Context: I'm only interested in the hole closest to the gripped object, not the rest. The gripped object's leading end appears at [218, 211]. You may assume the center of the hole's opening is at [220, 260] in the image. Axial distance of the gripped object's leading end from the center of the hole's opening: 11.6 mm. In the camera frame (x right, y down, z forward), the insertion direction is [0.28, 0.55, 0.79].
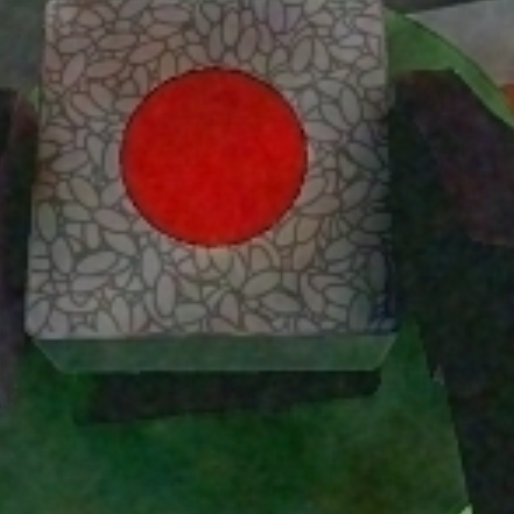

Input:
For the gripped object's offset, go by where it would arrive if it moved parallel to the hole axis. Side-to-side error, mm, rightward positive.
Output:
3.3 mm

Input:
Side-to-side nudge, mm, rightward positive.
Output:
-3.3 mm

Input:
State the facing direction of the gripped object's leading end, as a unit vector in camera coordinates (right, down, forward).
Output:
[0.01, 0.42, 0.91]

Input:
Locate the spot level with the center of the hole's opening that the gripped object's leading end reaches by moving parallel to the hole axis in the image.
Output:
[246, 251]

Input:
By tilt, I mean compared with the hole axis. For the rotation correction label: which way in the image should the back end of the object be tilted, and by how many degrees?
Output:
Left, 15°

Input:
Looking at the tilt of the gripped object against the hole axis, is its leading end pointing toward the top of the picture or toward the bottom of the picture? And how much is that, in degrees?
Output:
10° up

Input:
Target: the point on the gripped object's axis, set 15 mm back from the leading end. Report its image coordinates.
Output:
[215, 171]
